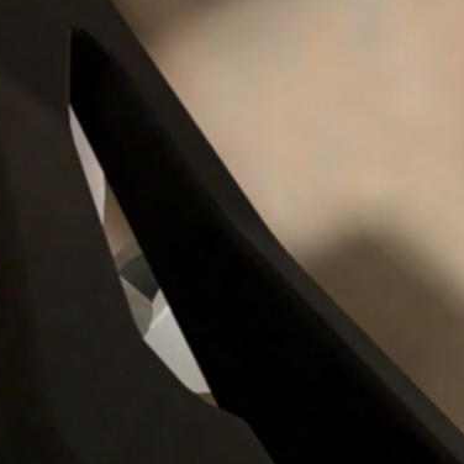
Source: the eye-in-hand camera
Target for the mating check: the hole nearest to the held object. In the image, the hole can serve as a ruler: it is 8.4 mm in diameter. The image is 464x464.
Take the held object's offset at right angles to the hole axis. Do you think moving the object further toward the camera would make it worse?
Yes
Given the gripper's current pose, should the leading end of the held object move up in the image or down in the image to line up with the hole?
up
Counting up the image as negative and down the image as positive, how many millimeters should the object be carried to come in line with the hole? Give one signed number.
-4 mm
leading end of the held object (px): [127, 326]
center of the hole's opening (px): [134, 285]
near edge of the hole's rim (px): [152, 299]
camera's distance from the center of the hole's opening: 14.9 cm
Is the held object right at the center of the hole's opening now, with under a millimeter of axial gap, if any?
yes
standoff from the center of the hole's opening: 1 mm
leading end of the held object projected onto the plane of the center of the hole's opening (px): [130, 329]
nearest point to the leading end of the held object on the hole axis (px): [131, 282]
